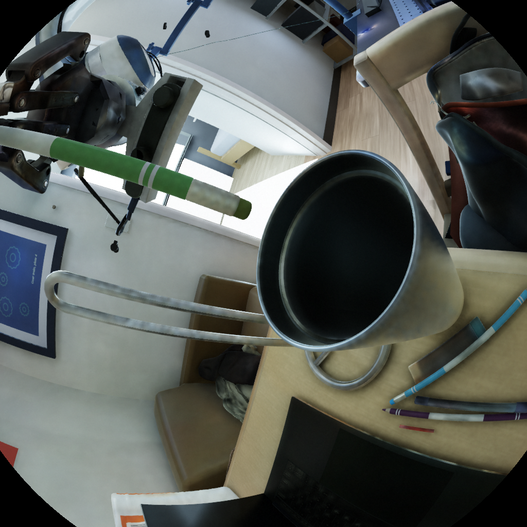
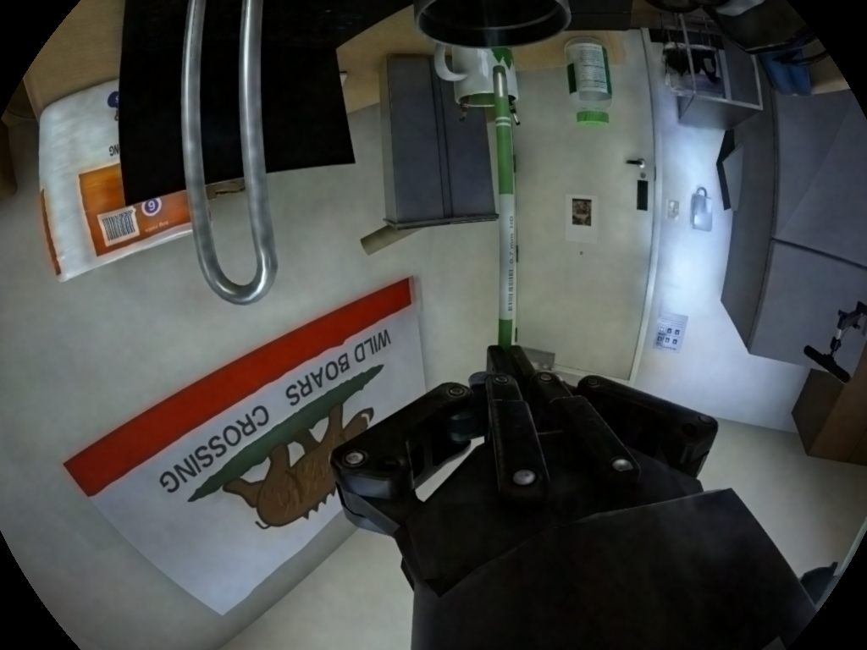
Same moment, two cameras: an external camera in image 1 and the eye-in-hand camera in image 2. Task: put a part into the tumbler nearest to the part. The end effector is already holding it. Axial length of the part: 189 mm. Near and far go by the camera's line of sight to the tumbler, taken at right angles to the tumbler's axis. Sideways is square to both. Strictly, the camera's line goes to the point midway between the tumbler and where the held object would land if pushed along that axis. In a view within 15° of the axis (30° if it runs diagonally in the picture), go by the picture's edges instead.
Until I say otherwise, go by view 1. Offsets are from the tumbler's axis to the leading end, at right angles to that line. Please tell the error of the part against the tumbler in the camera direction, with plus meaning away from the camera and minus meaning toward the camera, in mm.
+1.5 mm
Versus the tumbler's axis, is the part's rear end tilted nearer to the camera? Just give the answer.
no
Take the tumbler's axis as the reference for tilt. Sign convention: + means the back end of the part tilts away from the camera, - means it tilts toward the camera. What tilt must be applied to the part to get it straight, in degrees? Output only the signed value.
-9
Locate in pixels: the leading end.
(248, 211)
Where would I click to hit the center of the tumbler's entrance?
(314, 240)
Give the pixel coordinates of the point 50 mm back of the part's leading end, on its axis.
(99, 159)
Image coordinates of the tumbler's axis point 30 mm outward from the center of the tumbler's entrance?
(245, 211)
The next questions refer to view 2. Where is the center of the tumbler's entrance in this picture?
(493, 22)
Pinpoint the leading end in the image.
(498, 67)
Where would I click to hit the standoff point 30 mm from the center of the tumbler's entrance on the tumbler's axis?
(499, 71)
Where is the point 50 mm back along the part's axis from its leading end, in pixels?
(504, 157)
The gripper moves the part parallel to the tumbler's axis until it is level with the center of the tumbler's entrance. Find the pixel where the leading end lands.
(493, 21)
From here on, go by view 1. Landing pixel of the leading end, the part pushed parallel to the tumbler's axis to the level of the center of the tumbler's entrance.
(312, 239)
